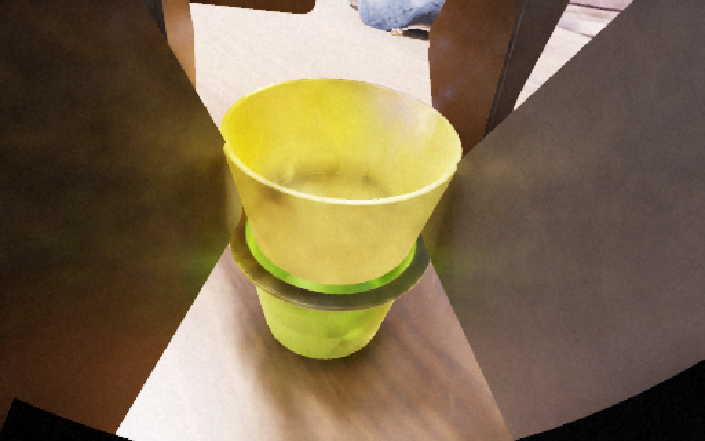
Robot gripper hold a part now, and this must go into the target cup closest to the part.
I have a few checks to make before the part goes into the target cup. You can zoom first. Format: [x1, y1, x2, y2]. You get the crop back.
[170, 40, 470, 340]
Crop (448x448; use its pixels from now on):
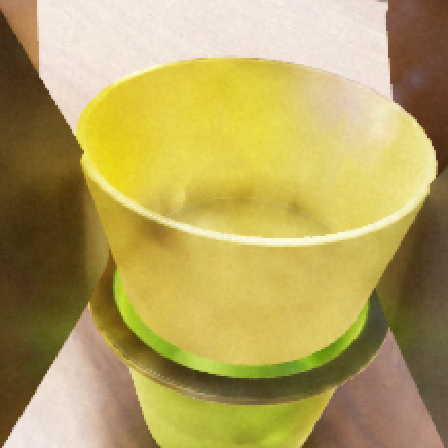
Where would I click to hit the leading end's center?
(246, 270)
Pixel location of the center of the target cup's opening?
(244, 278)
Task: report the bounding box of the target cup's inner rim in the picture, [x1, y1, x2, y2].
[114, 209, 368, 375]
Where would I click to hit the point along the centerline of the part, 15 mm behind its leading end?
(253, 202)
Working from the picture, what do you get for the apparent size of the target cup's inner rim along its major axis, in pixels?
255
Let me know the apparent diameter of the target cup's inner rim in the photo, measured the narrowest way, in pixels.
165
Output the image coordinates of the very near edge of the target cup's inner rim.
(233, 375)
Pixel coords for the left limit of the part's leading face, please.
(125, 258)
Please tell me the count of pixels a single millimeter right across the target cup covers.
5.3
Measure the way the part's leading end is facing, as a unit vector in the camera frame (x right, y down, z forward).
[-0.10, 0.73, 0.67]
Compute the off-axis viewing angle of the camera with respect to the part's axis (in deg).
47.4
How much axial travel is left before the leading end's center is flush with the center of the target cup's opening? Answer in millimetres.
5.0 mm
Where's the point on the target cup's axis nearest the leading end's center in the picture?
(246, 258)
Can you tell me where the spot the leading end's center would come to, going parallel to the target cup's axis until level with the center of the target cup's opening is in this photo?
(244, 291)
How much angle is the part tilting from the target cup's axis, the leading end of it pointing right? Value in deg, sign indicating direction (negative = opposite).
0.8
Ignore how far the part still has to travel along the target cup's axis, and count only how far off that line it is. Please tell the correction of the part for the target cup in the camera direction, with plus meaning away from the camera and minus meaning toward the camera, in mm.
+3.7 mm
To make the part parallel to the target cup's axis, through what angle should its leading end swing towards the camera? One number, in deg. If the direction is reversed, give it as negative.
3.6
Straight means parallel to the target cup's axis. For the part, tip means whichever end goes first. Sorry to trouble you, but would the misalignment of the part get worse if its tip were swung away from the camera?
Yes
